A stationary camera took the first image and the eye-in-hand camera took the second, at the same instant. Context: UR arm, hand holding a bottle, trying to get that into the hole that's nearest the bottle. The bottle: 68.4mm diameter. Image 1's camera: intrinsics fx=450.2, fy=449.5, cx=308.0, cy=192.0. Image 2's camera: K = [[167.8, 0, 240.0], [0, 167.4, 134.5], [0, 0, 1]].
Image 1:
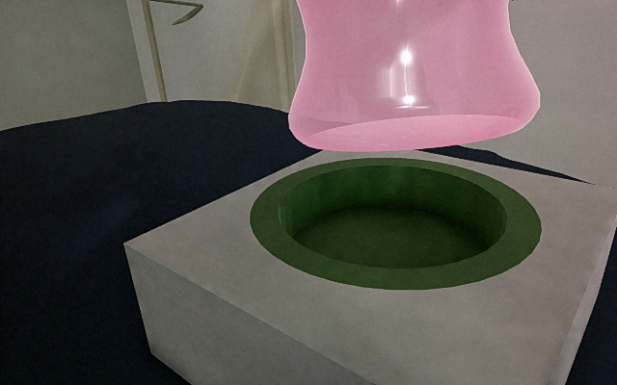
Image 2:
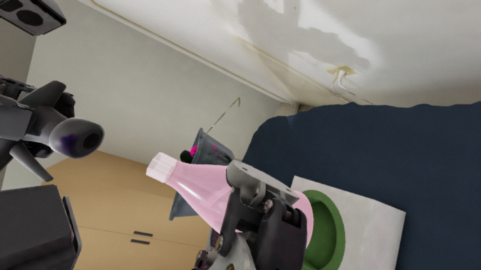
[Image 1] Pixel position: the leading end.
(407, 130)

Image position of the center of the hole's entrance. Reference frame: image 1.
(388, 205)

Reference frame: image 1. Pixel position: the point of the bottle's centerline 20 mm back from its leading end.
(404, 59)

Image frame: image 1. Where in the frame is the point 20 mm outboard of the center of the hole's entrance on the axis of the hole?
(390, 146)

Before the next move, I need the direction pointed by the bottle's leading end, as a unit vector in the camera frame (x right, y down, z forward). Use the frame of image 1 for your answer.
[0.11, 0.96, 0.26]

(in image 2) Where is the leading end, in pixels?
(293, 225)

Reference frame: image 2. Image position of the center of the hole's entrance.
(308, 229)

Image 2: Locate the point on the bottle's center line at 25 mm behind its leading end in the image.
(272, 216)

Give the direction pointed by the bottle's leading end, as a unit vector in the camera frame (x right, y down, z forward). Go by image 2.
[0.89, 0.44, 0.11]

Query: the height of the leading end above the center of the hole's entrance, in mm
25

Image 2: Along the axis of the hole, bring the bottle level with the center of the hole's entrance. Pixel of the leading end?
(311, 230)

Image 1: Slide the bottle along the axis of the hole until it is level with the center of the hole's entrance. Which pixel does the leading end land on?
(404, 207)

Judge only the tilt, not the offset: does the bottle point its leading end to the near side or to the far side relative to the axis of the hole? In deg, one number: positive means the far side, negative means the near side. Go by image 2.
-7.4

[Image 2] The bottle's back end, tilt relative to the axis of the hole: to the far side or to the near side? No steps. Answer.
far side

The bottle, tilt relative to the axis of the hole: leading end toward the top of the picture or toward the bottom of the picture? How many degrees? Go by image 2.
7.1° down

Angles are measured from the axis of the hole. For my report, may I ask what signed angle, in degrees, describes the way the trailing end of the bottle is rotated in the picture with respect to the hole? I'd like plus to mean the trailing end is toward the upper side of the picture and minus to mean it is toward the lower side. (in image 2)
+7.1°

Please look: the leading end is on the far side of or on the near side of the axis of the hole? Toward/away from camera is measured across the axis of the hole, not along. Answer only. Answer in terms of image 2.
near side

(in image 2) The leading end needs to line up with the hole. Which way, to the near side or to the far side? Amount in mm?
5 mm to the far side

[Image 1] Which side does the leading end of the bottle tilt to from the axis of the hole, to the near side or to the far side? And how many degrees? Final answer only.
8.6° to the near side

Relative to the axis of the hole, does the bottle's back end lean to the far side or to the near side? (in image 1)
far side

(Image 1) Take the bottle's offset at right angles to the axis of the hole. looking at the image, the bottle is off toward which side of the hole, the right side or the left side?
the right side
